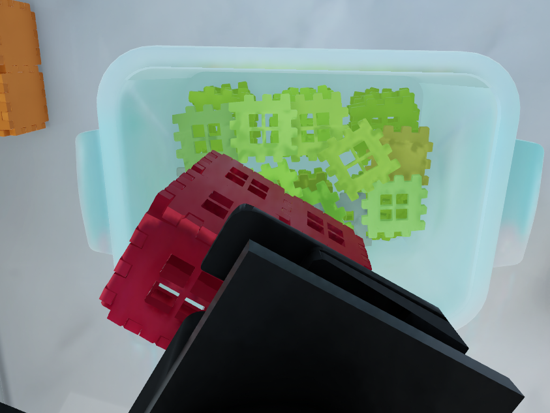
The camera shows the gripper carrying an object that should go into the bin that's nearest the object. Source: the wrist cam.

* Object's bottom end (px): (267, 227)
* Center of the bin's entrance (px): (302, 205)
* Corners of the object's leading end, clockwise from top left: (214, 147), (361, 234), (314, 300), (174, 220)
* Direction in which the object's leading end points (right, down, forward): [0.06, -0.27, 0.96]
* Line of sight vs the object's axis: 22 degrees
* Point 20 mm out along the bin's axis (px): (302, 217)
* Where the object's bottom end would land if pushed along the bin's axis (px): (267, 224)
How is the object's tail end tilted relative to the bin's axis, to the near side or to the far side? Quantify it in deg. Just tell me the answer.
1 degree to the near side
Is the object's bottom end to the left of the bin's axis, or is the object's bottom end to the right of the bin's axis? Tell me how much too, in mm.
20.2 mm left
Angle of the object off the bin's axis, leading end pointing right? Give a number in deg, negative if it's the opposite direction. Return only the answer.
2
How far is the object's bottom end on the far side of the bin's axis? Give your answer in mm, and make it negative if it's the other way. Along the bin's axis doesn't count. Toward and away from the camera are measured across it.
14.4
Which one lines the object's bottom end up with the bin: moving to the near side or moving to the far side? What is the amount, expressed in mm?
14.4 mm to the near side
